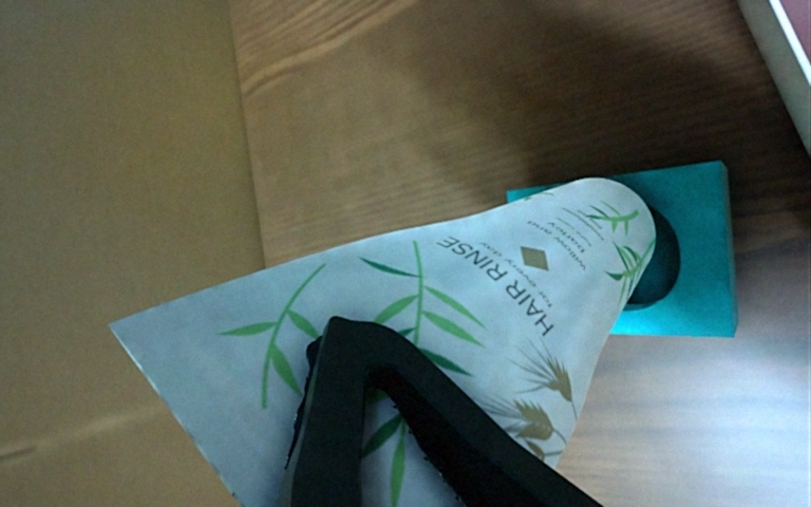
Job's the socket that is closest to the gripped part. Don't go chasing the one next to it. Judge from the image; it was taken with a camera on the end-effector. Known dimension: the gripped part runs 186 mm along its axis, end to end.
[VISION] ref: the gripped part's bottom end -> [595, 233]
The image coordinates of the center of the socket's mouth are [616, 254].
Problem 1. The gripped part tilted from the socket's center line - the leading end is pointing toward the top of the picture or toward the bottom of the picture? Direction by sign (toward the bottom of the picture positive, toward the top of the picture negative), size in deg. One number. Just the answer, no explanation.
-11

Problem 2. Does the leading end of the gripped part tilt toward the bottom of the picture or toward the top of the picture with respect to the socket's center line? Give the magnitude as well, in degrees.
Up, 11°

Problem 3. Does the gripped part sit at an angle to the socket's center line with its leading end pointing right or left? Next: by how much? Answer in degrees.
Right, 1°

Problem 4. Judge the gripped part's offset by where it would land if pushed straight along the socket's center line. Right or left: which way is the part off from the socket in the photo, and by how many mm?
Left, 7.1 mm

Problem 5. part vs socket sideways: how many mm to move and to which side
7.1 mm, right

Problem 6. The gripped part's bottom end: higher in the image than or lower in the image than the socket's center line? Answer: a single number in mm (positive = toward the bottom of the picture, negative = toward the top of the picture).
-9.3
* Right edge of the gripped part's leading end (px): [656, 234]
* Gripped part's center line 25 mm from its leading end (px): [577, 246]
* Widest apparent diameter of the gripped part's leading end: 115 px
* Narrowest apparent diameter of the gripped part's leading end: 107 px
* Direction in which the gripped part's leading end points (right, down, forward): [0.59, -0.24, 0.77]

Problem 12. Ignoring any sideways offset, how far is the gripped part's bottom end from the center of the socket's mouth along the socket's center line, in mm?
Unclear from nearly end-on: probably 0 to 13 mm. A look from the side would help.
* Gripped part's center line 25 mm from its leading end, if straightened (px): [577, 234]
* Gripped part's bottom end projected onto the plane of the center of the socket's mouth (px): [600, 233]
